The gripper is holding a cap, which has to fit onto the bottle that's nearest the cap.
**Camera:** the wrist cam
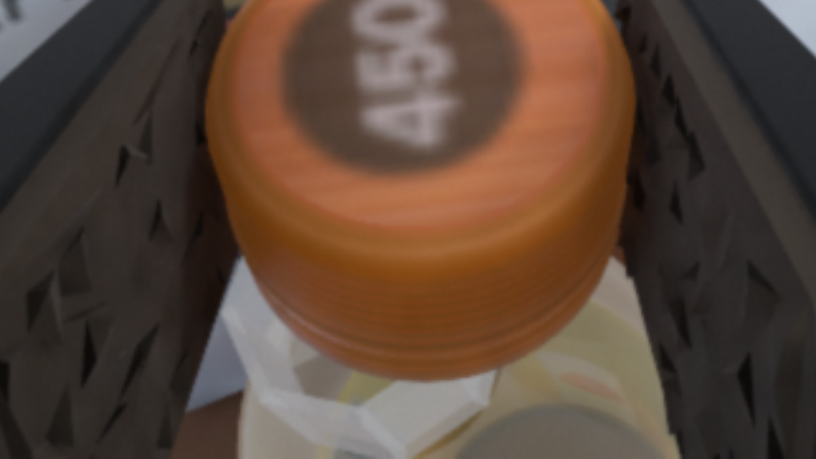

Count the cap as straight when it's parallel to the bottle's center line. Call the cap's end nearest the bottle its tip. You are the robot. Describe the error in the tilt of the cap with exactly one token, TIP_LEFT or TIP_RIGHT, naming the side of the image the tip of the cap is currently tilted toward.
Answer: TIP_LEFT
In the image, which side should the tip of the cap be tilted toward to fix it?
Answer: Right
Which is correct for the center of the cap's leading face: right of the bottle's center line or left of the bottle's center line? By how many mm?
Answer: Right, 11.7 mm
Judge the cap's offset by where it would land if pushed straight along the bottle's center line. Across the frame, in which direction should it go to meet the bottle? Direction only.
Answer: left
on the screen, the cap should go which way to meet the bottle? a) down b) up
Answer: a
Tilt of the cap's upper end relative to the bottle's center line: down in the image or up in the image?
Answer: Up
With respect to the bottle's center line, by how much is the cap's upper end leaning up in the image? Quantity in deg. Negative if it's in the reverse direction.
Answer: +3
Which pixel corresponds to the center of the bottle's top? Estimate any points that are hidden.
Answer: x=349, y=283
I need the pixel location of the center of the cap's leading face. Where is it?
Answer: x=429, y=195
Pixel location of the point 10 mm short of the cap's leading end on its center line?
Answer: x=424, y=131
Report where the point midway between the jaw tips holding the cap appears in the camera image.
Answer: x=426, y=97
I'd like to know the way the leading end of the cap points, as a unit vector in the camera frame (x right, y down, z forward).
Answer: [0.02, 0.64, 0.76]
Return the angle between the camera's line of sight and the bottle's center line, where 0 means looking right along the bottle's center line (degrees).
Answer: 29°
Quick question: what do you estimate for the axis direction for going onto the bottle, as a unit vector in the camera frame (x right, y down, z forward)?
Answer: [0.22, 0.60, 0.77]
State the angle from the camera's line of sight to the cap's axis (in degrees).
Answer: 29°
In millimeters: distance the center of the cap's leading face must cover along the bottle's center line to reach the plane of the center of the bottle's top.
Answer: 14.8 mm
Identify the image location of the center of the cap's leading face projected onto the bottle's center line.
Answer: x=298, y=218
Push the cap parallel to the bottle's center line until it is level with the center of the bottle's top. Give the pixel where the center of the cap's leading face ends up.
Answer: x=466, y=264
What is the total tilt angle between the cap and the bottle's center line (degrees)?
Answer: 12°
